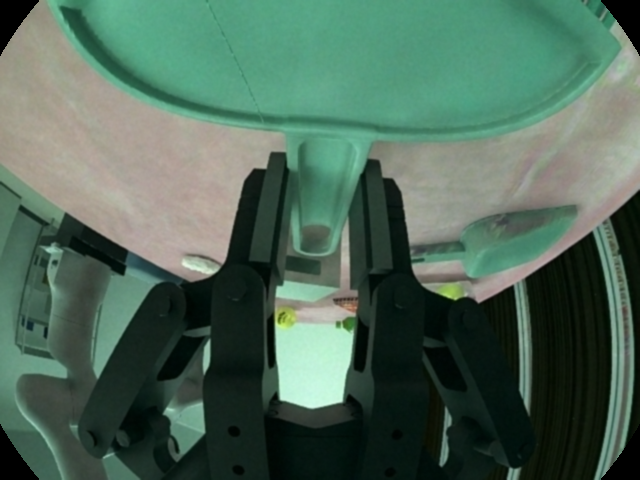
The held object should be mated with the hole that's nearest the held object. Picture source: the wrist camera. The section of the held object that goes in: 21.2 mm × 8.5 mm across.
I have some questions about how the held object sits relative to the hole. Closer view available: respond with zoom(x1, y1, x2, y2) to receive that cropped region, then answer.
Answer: zoom(220, 130, 400, 310)
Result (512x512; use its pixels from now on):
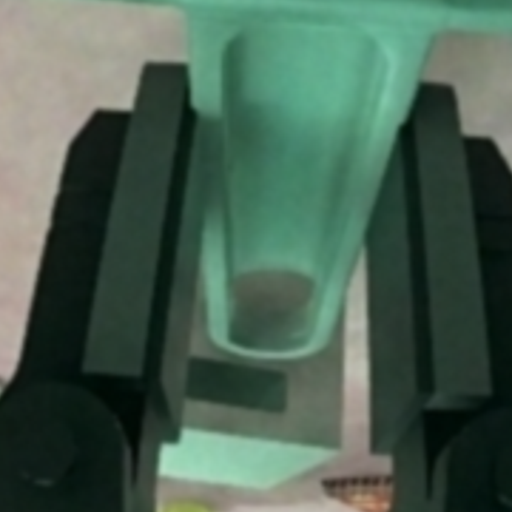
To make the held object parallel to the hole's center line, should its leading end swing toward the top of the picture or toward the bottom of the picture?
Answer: up
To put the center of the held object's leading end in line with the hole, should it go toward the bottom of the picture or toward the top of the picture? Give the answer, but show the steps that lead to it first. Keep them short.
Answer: Leading end at (268, 338), hole at (237, 385)
Gap along the axis ≈ 20.3 mm
Pushed straight in, it lands at (238, 371)
Its miss has a component of 14.1 px toward the top of the picture
Scale that way ≈ 4.56 px/mm
Offset = 14.1 / 4.56 = 3.1 mm
So: down
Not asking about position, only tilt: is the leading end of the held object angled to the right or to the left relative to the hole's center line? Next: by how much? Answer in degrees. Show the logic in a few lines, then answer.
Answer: Leading end at (268, 338)
50 mm back along its center line: (287, 182)
If it were straight, that would be at (390, 203)
The difference has a component of 98.7 px to the left
At about 7.54 px/mm, that's 98.7 / 7.54 = 13.1 mm
Its tail end leans asin(13.1 / 50) = 15° that way, so its leading end points to the right
So: right, 15°
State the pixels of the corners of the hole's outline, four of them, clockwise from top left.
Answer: (187, 355), (288, 372), (285, 414), (183, 398)
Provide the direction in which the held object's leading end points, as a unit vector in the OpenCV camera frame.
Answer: [-0.07, 0.42, 0.91]
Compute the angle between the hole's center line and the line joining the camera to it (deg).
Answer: 23°
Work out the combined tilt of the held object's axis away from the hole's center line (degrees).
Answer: 15°
